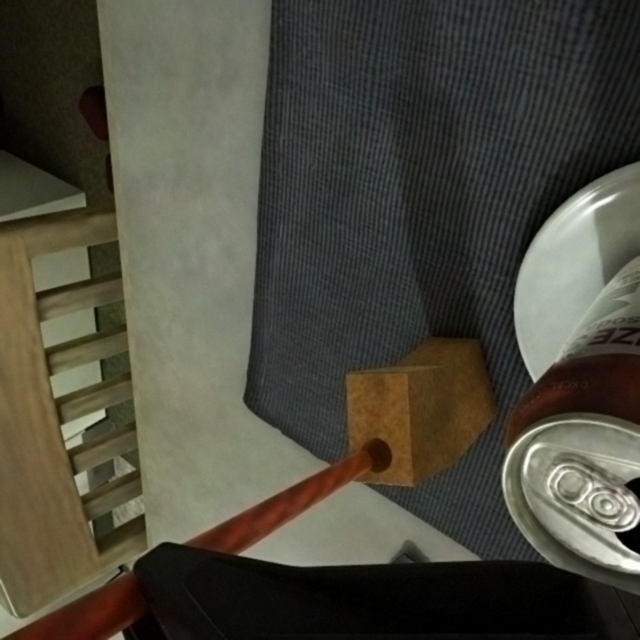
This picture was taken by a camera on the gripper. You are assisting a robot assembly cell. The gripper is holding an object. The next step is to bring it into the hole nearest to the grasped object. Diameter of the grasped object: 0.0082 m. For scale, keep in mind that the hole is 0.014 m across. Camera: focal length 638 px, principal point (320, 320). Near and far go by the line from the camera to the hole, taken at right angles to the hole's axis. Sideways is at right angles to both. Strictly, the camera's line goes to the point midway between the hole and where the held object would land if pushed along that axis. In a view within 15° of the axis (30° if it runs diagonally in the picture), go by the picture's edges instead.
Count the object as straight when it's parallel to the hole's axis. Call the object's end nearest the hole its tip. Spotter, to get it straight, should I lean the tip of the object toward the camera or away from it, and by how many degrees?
Toward the camera, 9°

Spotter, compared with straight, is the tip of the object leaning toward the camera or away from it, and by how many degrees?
Away from the camera, 9°

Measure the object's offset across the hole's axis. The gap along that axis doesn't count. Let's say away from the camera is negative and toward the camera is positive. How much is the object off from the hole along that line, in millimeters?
-2 mm

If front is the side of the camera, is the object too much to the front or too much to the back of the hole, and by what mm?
Too much to the back, 2 mm.

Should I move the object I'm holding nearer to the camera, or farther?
I should move it nearer.
